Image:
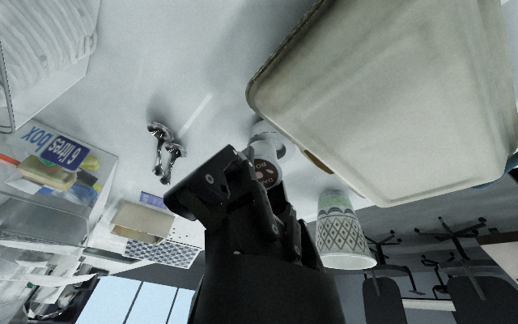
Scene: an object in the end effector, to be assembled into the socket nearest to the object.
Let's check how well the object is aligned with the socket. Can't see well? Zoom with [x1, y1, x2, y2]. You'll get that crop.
[220, 90, 320, 190]
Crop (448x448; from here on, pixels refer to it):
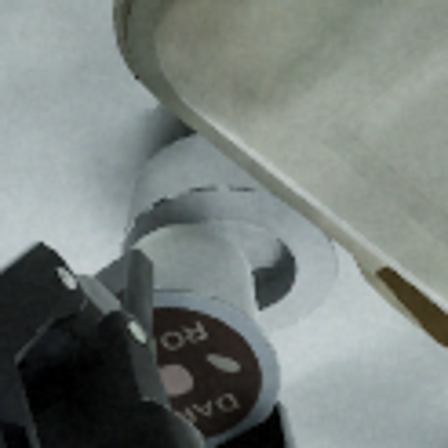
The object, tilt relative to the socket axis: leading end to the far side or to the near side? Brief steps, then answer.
If it were straight, the object would be seen about 48° from end-on
It's seen about 33° from end-on
Its rear end leans 48 - 33 = 15° to the near side, so its leading end points to the far side
So: Far side
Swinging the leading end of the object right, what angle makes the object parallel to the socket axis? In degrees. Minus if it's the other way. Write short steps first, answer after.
Leading end at (187, 280)
30 mm back along its center line: (178, 342)
If it were straight, that would be at (175, 363)
The difference has a component of 1.5 px right
At about 3.86 px/mm, that's 1.5 / 3.86 = 0.4 mm
Its rear end leans asin(0.4 / 30) = 1° that way, so its leading end points left
So: 1
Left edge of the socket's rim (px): (159, 261)
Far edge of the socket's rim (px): (220, 313)
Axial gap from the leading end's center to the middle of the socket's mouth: 5.8 mm
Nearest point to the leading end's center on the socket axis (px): (226, 284)
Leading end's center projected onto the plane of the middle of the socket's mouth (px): (189, 265)
